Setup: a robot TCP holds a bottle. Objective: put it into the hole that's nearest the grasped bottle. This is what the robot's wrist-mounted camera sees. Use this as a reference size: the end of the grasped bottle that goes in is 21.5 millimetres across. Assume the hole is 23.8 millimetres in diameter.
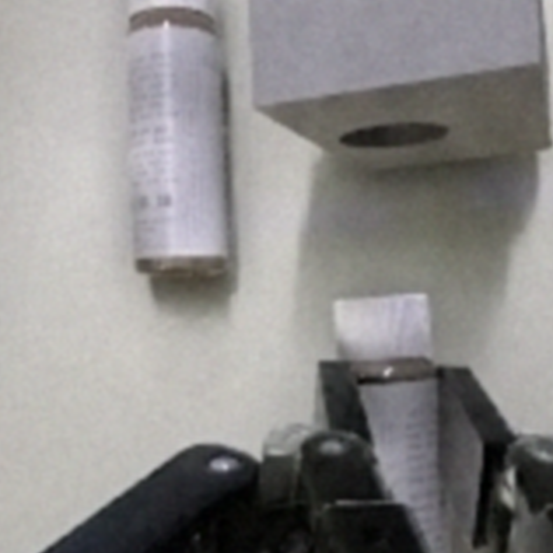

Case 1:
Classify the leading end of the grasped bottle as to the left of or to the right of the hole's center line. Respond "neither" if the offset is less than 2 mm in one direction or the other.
Left
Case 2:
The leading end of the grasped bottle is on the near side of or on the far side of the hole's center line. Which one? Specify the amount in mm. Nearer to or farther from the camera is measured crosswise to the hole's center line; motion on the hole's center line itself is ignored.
Can't tell exactly from this view: probably between 0.0 mm and 15.0 mm to the far side. A closer look or another angle would help.
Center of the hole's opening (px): (393, 136)
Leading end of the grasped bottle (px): (380, 298)
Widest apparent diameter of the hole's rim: 112 px
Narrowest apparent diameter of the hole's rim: 23 px
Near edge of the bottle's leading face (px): (379, 296)
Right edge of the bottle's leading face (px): (427, 294)
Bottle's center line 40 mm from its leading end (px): (392, 473)
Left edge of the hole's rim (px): (338, 140)
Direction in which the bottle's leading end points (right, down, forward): [-0.07, -1.00, 0.01]
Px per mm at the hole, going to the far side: 1.0
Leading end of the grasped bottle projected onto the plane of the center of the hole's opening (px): (372, 144)
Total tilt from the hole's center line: 2 deg
